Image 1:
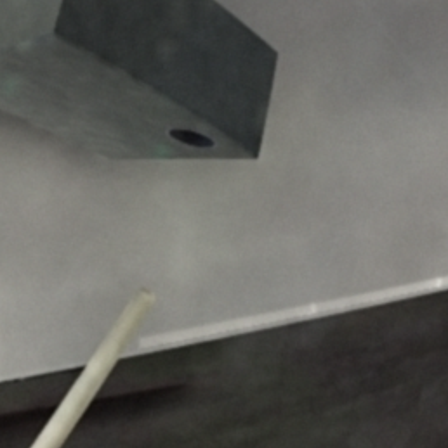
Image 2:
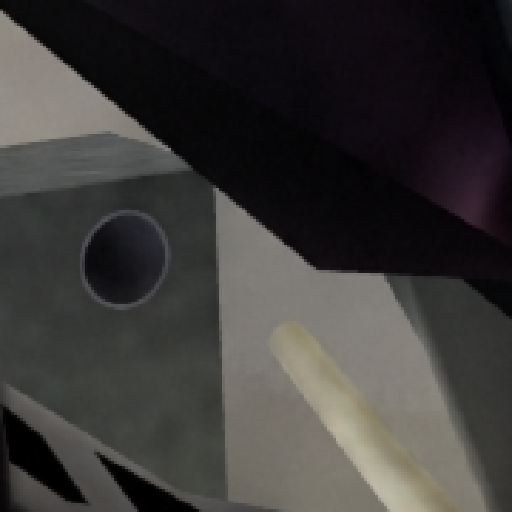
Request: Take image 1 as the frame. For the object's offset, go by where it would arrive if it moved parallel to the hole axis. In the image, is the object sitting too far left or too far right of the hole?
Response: Left
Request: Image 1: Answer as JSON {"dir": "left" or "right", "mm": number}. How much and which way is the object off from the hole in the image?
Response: {"dir": "left", "mm": 0.7}
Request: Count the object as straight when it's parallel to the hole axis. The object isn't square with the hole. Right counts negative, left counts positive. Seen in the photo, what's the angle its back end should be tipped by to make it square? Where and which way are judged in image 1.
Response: -17°
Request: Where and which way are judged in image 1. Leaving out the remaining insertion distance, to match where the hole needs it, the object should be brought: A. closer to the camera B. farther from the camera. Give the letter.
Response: A
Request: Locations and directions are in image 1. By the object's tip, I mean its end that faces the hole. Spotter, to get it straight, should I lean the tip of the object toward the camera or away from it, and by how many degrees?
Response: Away from the camera, 8°
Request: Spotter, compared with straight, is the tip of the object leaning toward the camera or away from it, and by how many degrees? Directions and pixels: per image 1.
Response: Toward the camera, 8°
